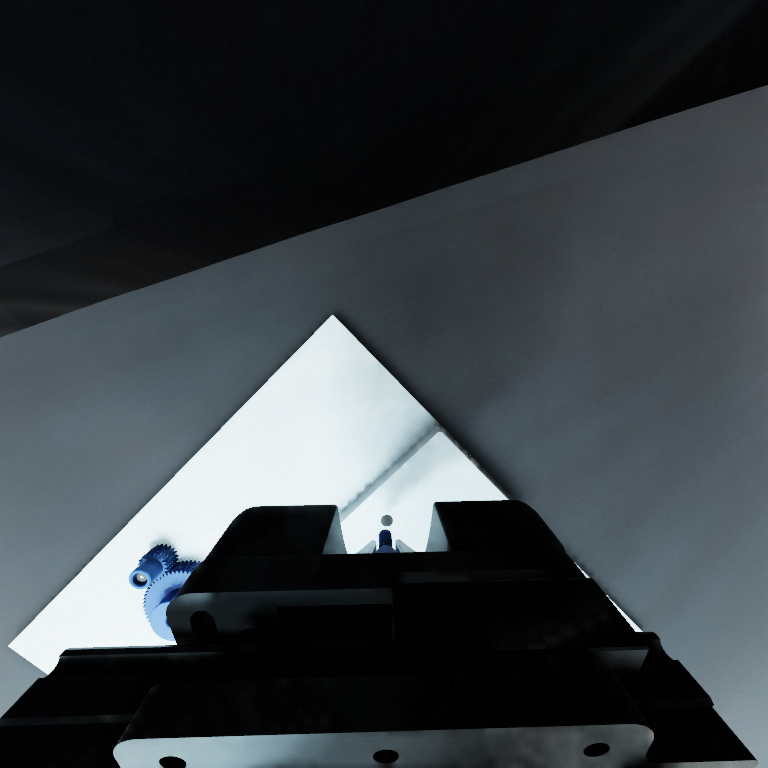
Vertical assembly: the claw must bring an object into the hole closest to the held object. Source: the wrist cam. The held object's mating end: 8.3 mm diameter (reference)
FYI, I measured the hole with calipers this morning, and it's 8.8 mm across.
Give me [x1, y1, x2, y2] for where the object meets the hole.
[340, 480, 440, 580]
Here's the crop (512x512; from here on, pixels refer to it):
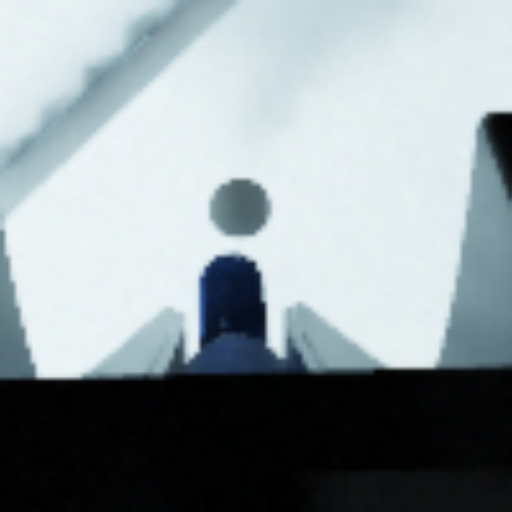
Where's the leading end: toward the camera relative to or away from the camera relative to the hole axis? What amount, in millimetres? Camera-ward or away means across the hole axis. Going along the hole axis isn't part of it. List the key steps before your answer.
Leading end at (231, 283), hole at (240, 208)
Gap along the axis ≈ 18.8 mm
Pushed straight in, it lands at (228, 185)
Its miss has a component of 23.5 px toward the camera
Scale that way ≈ 6.46 px/mm
Offset = 23.5 / 6.46 = 3.6 mm
So: toward, 3.6 mm
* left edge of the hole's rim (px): (208, 210)
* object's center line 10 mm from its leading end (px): (232, 332)
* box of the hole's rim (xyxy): [208, 179, 271, 237]
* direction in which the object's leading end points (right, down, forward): [-0.02, 0.04, 1.00]
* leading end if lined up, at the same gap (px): (244, 308)
